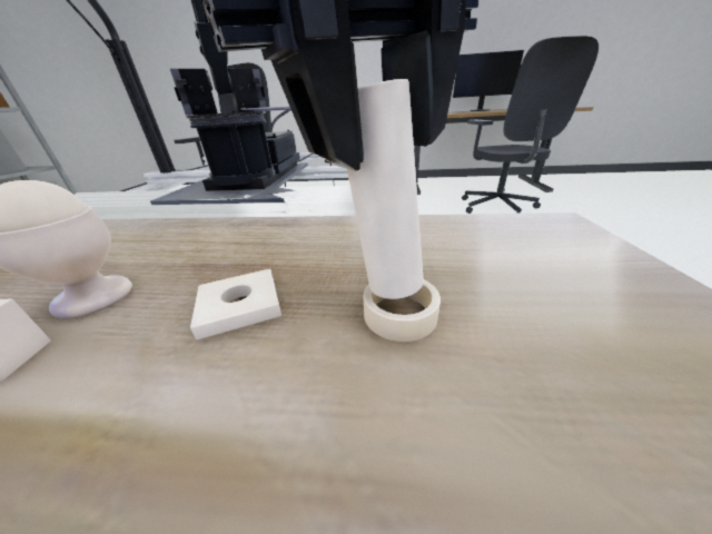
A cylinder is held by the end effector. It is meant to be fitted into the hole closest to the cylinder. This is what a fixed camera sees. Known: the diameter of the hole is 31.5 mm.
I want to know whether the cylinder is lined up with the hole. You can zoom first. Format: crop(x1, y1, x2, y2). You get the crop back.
crop(290, 30, 630, 370)
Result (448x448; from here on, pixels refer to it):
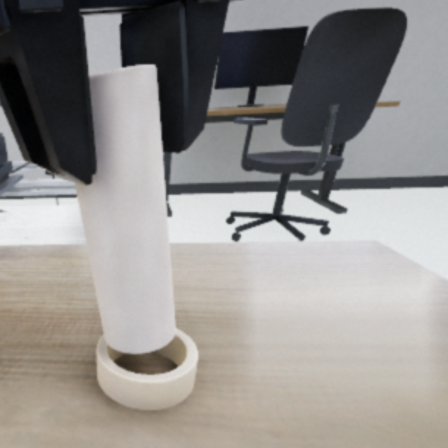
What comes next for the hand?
Tilt the cylinder's rear end 8° right, pivoting on its bottom. Move the cylinder 0.0030 m right and 0.0038 m closer to the camera. Then guide it straight in.
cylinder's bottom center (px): [139, 332]
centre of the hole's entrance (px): [146, 346]
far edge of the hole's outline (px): [146, 324]
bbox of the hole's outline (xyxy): [106, 324, 187, 373]
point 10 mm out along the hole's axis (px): [147, 326]
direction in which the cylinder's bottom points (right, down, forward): [0.19, 0.86, 0.48]
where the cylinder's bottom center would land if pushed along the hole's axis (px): [139, 341]
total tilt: 8°
